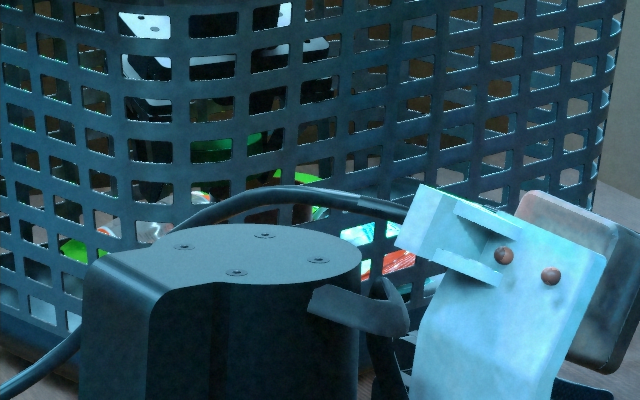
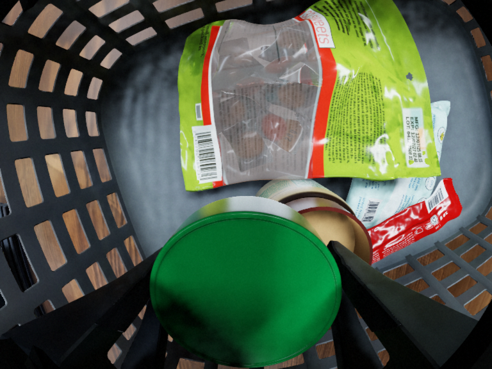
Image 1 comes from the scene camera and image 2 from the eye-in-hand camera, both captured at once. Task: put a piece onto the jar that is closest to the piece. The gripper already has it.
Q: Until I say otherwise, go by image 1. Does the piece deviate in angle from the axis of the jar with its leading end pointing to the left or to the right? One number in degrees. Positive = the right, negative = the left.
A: 1
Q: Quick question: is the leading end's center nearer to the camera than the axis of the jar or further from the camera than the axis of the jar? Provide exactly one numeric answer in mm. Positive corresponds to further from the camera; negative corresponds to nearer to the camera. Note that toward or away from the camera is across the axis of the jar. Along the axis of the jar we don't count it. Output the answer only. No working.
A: -9.4
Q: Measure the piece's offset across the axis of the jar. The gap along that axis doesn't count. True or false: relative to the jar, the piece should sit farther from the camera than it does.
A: True
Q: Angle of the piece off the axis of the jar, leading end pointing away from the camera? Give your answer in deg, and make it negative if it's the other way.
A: -1
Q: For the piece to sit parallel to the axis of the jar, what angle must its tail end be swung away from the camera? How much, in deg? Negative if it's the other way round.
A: -1
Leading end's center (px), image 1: (205, 172)
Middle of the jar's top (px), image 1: (260, 190)
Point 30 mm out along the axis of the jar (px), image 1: (260, 139)
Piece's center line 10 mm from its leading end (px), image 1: (205, 155)
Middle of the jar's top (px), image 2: (316, 267)
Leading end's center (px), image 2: (246, 276)
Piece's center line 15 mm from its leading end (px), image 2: (245, 297)
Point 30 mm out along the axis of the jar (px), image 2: (335, 305)
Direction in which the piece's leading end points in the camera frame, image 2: [0.03, -0.14, 0.99]
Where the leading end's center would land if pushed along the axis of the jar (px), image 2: (246, 261)
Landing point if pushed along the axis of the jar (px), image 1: (205, 195)
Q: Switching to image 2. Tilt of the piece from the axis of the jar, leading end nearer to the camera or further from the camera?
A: Further
